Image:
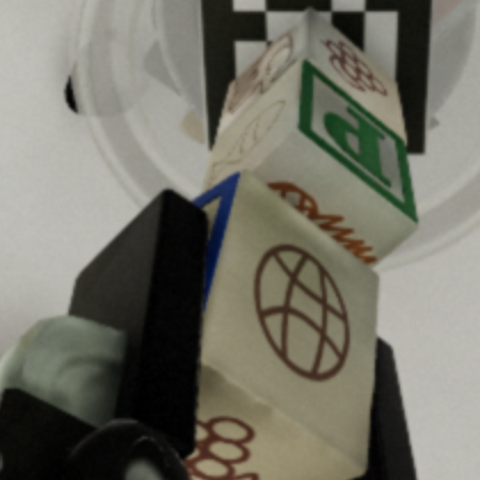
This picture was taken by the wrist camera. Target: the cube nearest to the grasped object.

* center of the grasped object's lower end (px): (247, 260)
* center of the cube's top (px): (303, 231)
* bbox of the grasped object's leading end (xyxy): [118, 164, 382, 339]
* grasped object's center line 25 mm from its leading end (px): (213, 418)
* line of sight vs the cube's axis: 37°
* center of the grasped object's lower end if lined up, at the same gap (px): (300, 298)
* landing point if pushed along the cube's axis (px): (257, 196)
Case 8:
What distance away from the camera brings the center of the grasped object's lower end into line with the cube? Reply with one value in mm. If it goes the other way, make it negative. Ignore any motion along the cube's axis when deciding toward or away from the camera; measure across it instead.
6.3
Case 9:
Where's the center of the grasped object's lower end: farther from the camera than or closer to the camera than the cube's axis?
closer
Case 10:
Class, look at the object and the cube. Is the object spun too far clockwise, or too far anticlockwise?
clockwise
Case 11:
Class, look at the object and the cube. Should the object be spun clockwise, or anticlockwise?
anticlockwise
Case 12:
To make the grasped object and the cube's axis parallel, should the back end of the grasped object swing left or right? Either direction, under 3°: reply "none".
right
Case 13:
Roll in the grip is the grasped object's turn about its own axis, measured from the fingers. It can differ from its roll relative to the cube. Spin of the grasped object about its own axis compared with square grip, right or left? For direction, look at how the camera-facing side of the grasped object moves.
right
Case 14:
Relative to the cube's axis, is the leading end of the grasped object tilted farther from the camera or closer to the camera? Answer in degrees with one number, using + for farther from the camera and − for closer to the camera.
-14
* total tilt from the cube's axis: 14°
